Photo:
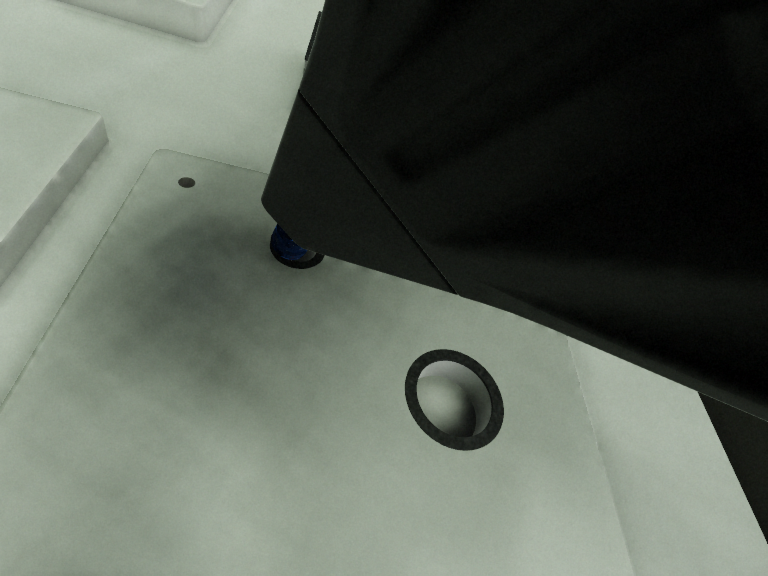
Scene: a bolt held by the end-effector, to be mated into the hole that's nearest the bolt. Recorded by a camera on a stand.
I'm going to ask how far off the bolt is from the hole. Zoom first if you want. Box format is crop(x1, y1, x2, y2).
crop(220, 220, 340, 340)
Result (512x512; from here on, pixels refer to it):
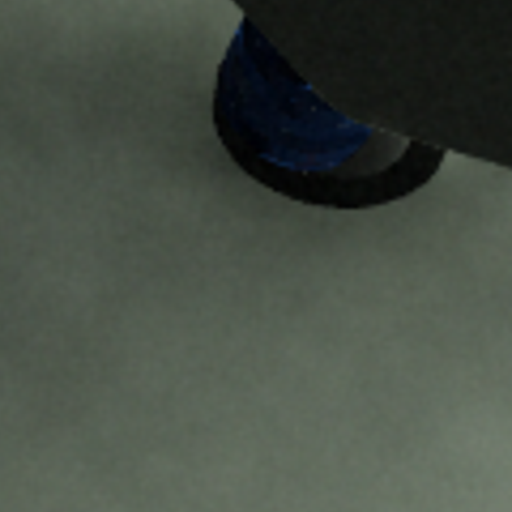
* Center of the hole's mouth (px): x=333, y=116
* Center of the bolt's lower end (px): x=294, y=102
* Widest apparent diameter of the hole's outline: 161 px
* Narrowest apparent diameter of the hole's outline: 117 px
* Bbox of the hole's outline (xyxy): [252, 58, 412, 177]
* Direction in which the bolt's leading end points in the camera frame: [-0.45, 0.40, 0.80]
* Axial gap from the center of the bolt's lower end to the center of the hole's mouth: 6.1 mm
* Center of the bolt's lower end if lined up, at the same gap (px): x=348, y=40
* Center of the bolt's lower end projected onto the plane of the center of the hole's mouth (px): x=280, y=179

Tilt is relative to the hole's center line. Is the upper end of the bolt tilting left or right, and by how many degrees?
Right, 10 degrees

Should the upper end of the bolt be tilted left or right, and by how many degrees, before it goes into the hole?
Left, 10 degrees

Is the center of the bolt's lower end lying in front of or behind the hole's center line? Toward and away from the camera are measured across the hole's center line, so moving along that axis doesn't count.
In front

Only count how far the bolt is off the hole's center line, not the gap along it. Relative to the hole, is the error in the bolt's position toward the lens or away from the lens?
Toward the lens

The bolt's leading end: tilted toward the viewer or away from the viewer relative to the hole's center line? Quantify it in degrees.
Away, 11°

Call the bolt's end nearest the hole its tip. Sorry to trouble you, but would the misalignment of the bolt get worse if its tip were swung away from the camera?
Yes
